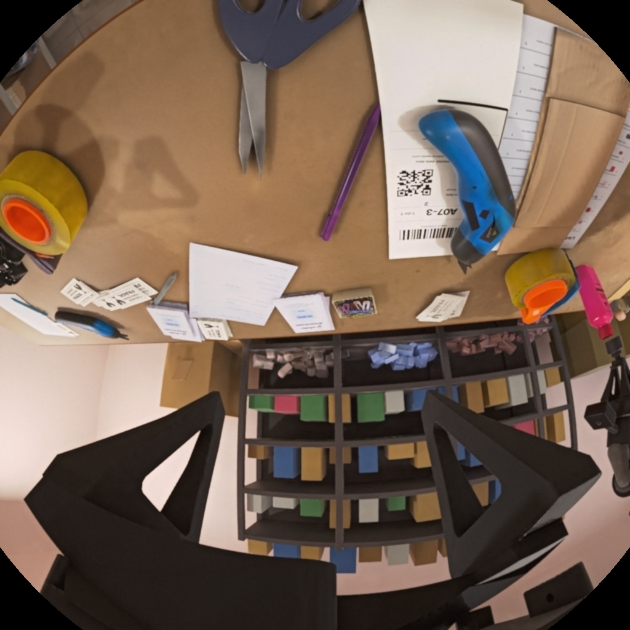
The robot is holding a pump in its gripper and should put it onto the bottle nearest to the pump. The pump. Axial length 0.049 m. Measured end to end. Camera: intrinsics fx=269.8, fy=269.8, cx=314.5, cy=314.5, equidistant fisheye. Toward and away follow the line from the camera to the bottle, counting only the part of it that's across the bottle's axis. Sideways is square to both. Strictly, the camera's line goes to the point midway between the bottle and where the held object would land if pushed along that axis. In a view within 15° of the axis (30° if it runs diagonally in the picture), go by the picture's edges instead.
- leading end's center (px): x=612, y=339
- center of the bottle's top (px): x=606, y=337
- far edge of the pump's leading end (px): x=612, y=339
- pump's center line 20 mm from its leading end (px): x=615, y=350
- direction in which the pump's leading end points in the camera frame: [-0.09, -0.90, 0.42]
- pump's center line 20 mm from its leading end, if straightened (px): x=615, y=350
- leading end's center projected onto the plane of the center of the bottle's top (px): x=611, y=336
